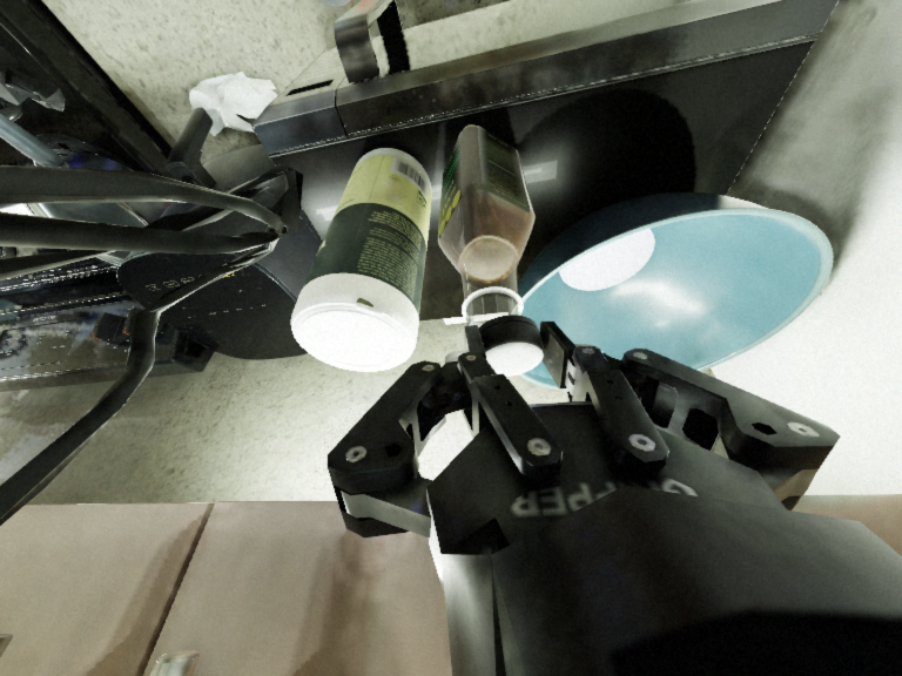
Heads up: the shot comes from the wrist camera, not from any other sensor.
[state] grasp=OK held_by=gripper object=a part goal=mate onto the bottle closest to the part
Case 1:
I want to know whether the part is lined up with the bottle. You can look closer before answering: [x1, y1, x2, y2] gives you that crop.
[400, 250, 540, 390]
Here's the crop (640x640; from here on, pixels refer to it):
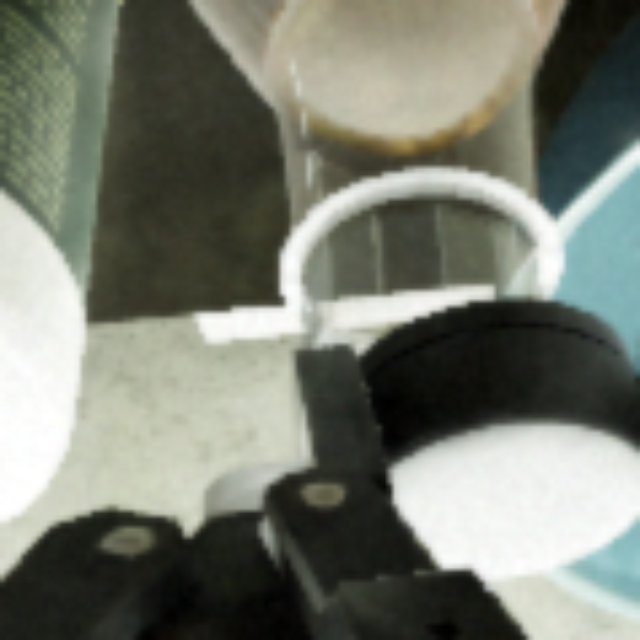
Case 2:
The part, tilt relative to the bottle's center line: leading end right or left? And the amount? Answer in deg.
Left, 4°
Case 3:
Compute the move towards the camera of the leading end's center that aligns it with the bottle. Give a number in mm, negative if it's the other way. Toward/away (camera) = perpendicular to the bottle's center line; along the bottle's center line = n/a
0
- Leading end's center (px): (481, 392)
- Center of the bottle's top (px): (426, 367)
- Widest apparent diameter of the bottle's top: 248 px
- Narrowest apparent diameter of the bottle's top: 147 px
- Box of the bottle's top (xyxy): [304, 288, 551, 437]
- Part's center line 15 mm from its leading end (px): (501, 487)
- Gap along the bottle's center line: 5 mm
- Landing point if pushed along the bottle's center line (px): (477, 362)
